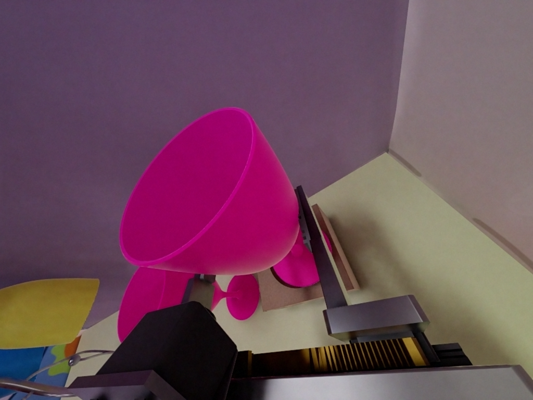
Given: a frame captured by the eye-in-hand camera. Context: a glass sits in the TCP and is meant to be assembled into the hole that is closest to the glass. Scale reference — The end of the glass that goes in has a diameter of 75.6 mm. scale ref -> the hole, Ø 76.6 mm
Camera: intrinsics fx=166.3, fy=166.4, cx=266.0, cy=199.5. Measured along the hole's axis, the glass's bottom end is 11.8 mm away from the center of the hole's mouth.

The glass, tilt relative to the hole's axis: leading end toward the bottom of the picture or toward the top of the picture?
down

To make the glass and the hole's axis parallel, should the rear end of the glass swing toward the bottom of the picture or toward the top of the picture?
down

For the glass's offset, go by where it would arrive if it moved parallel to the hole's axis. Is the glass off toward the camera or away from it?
toward

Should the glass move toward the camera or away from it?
away

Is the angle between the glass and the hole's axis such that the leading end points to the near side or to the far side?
far side

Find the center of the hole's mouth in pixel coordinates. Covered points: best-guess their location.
[293, 255]

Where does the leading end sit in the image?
[299, 251]

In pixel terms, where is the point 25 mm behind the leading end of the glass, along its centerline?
[291, 246]

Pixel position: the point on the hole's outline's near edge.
[321, 267]

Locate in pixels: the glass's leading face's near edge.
[330, 264]

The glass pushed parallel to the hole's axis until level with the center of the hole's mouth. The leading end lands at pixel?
[302, 253]

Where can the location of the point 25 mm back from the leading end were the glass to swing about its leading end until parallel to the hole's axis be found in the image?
[290, 247]
